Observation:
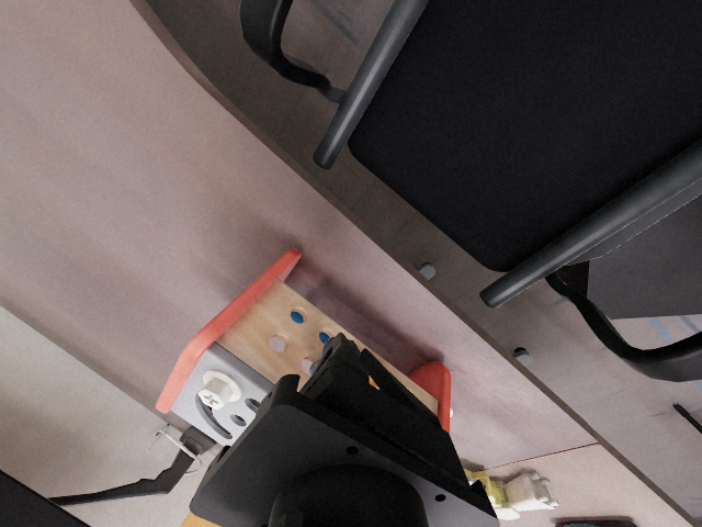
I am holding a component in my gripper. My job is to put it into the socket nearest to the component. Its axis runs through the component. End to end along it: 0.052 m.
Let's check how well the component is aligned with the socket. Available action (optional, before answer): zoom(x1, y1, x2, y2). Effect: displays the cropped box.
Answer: zoom(270, 320, 380, 430)
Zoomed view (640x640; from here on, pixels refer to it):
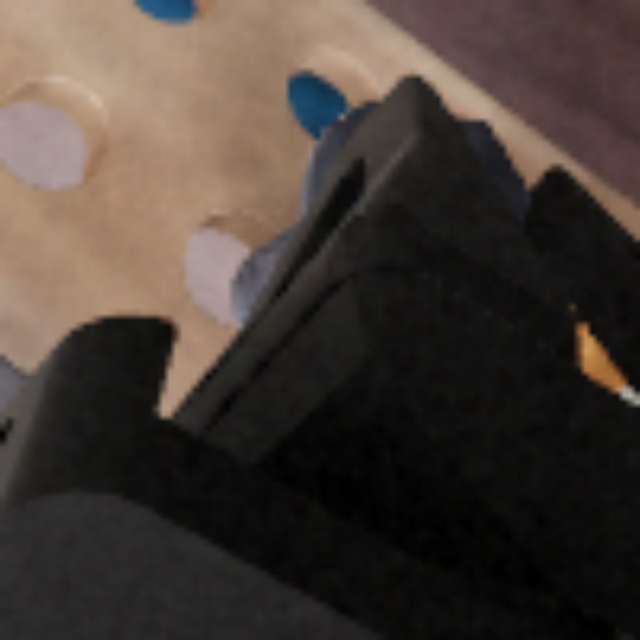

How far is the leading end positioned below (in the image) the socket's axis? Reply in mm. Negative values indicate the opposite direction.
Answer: 4

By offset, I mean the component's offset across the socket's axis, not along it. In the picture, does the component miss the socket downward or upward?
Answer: It misses downward in the picture.

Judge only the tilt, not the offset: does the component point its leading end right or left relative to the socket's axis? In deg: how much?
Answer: Unclear from this view: somewhere between 8° left and 20° right. I'd look again from closer, or from another side.

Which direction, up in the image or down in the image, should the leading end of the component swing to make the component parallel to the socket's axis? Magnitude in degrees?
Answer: Hard to tell from this view: probably between 11° up and 17° down. I'd look again from closer, or from another side.

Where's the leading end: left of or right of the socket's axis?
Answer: right

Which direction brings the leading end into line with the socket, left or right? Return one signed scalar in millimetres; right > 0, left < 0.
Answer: -6
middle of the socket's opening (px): (238, 267)
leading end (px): (271, 300)
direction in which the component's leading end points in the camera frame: [-0.54, 0.55, 0.63]
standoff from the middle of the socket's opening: 1 mm
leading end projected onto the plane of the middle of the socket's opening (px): (269, 301)
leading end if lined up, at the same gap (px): (240, 266)
